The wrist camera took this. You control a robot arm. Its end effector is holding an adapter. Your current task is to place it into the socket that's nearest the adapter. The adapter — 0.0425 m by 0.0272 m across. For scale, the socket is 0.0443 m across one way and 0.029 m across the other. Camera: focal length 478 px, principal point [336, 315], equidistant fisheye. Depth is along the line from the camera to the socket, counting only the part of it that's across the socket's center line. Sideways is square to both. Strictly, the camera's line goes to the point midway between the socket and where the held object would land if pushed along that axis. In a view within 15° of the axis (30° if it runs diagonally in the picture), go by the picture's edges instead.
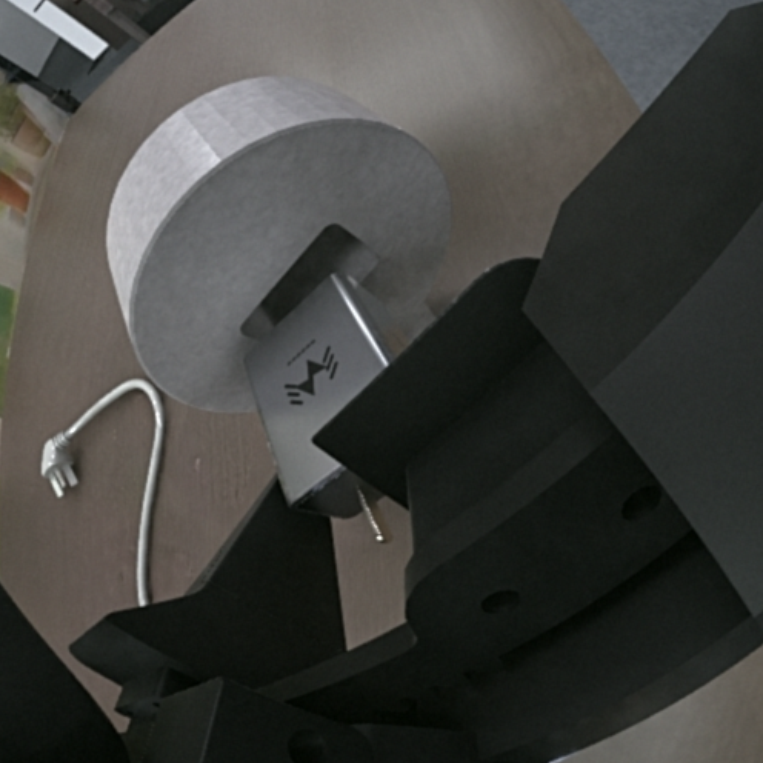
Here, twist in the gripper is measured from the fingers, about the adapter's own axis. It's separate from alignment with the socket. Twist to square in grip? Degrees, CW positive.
-6°
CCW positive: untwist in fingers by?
+6°
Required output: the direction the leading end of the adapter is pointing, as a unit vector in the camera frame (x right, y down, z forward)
[-0.34, -0.63, 0.70]
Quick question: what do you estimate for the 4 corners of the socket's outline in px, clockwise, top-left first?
[332, 219], [383, 257], [295, 353], [234, 332]
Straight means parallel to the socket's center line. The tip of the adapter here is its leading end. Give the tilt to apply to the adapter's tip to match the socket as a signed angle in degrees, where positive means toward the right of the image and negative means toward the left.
-7°
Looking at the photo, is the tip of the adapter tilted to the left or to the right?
To the right.
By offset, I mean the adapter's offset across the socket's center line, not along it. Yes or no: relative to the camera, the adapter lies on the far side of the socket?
Yes
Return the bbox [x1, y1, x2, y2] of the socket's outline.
[234, 219, 383, 353]
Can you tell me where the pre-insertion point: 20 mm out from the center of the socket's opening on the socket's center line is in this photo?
[344, 336]
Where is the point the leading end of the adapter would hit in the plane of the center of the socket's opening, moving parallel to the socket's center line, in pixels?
[302, 316]
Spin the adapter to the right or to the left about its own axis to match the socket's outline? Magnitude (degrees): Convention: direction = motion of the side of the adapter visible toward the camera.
3° left
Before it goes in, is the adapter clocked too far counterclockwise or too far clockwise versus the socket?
clockwise
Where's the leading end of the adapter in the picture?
[314, 333]
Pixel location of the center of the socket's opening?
[311, 293]
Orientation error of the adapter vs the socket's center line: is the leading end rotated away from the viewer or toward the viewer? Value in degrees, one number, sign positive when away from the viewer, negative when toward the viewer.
+9
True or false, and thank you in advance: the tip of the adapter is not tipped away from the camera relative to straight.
False
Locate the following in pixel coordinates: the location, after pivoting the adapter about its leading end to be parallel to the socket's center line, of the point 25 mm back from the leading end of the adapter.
[356, 392]
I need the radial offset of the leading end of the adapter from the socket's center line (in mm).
9.4
